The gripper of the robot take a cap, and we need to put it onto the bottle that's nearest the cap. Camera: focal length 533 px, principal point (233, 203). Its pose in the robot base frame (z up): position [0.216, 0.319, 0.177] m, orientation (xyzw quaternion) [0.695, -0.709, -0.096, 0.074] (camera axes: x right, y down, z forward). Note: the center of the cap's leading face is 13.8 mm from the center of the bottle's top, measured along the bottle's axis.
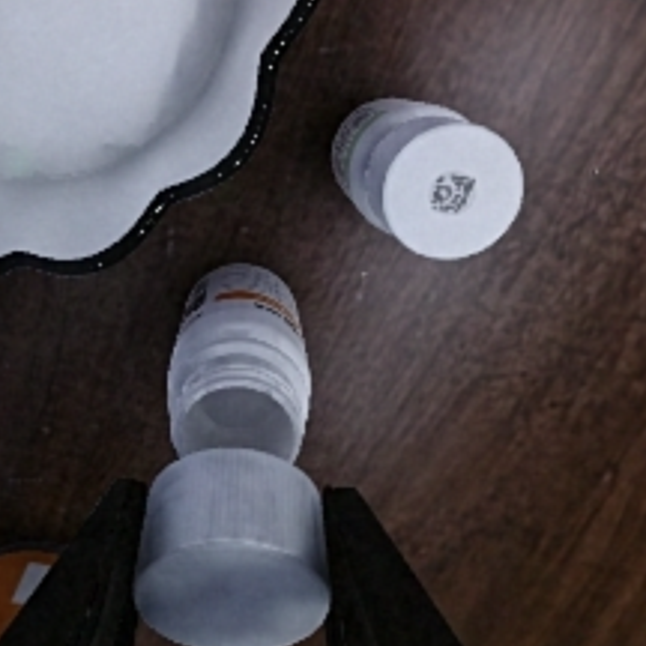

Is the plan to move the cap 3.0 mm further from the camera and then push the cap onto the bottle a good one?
Not yet. That move goes the wrong way. Swing the cap's back end 12.4° nearer to the camera, pivoting on its leading end. Move the cap 3.0 mm nearer to the camera. Then guide it straight on.
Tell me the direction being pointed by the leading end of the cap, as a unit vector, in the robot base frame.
[0.21, -0.01, -0.98]
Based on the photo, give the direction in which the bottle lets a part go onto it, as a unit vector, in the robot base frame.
[0.00, 0.00, -1.00]
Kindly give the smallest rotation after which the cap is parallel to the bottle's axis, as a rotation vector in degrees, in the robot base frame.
[1, 12, 0]
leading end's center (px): (234, 506)
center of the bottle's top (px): (237, 437)
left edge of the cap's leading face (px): (147, 502)
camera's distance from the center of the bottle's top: 11.3 cm
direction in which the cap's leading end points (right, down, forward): [0.03, -0.44, 0.90]
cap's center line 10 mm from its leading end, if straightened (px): (232, 558)
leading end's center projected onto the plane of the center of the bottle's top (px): (236, 451)
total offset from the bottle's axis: 3.0 mm
